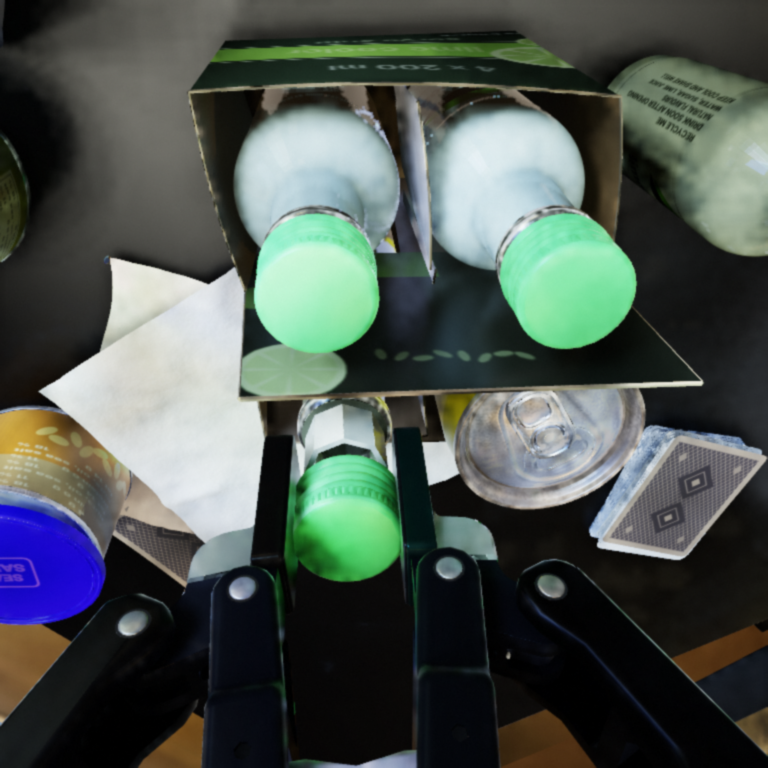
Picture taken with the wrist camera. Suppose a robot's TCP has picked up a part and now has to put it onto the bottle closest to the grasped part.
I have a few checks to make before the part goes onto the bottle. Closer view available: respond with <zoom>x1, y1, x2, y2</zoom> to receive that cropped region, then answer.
<zoom>250, 370, 460, 580</zoom>
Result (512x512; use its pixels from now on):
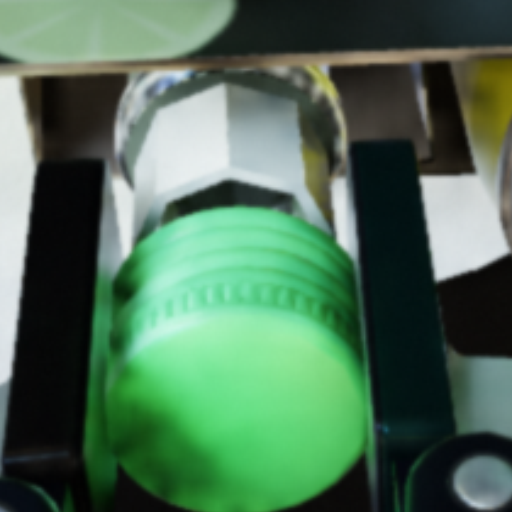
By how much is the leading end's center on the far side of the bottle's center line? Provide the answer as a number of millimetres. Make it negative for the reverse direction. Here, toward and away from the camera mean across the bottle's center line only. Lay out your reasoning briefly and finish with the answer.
Leading end at (237, 303), bottle at (234, 245)
Gap along the axis ≈ 4.2 mm
Pushed straight on, it lands at (236, 275)
Its miss has a component of 30.0 px to the far side
Scale that way ≈ 7.39 px/mm
Offset = 30.0 / 7.39 = 4.1 mm
Final answer: +4.1
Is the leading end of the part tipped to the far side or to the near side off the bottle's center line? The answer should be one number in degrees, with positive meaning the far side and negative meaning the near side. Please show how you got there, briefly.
If it were straight, the part would be seen about 44° from end-on
It's seen about 38° from end-on
Its rear end leans 44 - 38 = 6° to the near side, so its leading end points to the far side
Final answer: +6
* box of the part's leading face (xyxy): [109, 197, 364, 400]
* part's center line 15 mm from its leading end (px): (240, 406)
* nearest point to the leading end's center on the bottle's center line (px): (235, 273)
